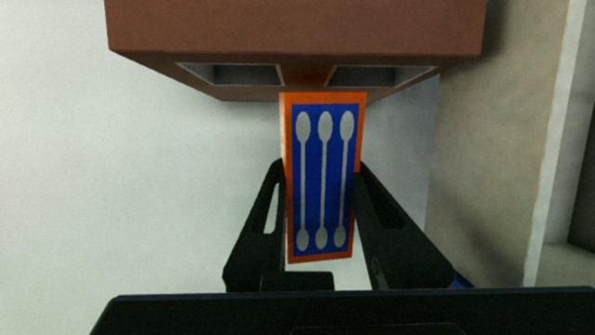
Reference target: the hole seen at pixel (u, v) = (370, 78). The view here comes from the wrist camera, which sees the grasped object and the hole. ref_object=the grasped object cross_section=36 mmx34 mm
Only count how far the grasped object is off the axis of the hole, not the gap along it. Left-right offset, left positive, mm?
25.1 mm

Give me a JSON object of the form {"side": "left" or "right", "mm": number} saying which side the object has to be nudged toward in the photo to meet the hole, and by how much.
{"side": "right", "mm": 25.1}

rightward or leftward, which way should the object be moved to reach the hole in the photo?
rightward

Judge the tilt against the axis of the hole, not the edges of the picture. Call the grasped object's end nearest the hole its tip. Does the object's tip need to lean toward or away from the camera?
It needs to lean away from the camera.

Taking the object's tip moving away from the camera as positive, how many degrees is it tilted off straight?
-10°

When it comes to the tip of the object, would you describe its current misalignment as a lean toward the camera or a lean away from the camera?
Toward
